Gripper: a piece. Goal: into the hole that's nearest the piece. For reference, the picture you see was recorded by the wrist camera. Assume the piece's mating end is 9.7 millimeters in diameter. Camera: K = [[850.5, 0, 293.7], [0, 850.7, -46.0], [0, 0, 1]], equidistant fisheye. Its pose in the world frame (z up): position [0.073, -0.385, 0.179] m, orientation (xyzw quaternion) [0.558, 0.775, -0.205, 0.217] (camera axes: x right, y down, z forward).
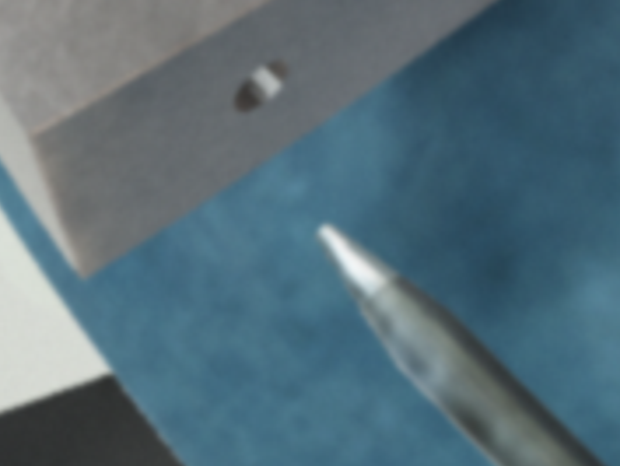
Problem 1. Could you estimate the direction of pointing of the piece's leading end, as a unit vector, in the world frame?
[-0.28, -0.96, -0.08]

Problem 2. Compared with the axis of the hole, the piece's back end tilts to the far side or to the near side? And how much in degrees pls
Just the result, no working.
near side, 5.5°

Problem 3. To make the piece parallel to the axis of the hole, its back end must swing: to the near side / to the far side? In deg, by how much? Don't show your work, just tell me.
far side, 5.5°

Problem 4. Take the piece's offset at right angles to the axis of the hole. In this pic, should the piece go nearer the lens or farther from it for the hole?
Farther

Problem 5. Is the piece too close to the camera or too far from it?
Too close

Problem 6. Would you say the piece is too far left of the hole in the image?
Yes

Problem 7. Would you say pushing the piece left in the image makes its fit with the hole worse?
Yes

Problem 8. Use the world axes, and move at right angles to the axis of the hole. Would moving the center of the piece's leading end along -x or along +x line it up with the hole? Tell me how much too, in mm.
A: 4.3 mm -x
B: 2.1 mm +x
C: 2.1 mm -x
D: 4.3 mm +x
A

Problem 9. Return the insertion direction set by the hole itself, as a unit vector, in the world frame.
[-0.33, -0.94, 0.00]

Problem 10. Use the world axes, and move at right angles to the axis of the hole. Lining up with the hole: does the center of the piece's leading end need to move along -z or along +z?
-z

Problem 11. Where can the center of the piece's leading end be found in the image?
(323, 230)

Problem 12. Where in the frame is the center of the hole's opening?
(261, 87)

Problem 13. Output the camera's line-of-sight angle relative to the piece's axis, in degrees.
69.6°

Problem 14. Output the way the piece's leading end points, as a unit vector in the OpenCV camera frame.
[-0.61, -0.54, 0.57]

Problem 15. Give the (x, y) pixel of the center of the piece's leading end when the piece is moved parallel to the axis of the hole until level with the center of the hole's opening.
(215, 112)

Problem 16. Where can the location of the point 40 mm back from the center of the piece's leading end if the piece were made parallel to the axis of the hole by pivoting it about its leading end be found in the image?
(527, 440)
